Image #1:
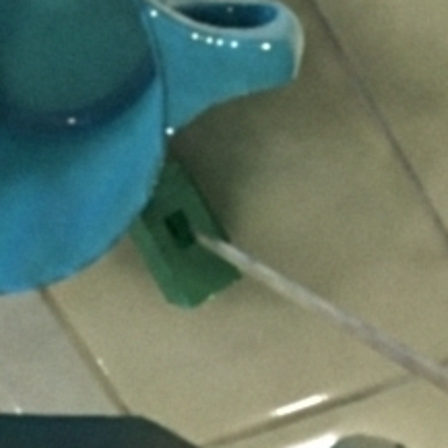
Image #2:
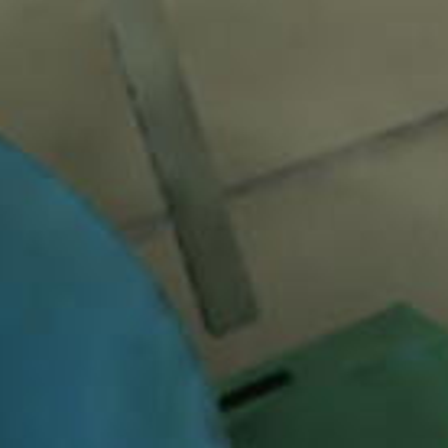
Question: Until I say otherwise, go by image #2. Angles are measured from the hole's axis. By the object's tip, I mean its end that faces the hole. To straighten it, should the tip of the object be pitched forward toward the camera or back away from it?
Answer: The tip should be pitched forward toward the camera.

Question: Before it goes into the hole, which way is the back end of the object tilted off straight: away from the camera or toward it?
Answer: The back end is tilted 7.4° toward the camera.

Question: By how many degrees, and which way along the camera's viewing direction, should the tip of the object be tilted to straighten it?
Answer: 7.4° toward the camera

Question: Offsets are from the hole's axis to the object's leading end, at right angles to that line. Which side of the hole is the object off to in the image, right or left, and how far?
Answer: Right, 1.2 mm

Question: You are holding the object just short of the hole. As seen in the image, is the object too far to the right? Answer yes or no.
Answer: Yes

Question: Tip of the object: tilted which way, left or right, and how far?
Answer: 3.7° to the left

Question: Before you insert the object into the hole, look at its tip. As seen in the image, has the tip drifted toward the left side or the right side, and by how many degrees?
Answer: The left side, 3.7 degrees

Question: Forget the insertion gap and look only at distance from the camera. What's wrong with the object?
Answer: Too far from the camera.

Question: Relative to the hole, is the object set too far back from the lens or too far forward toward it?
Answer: Too far back from the lens, 1.3 mm.

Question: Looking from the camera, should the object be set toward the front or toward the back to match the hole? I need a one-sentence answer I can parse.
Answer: It should be set toward the front.
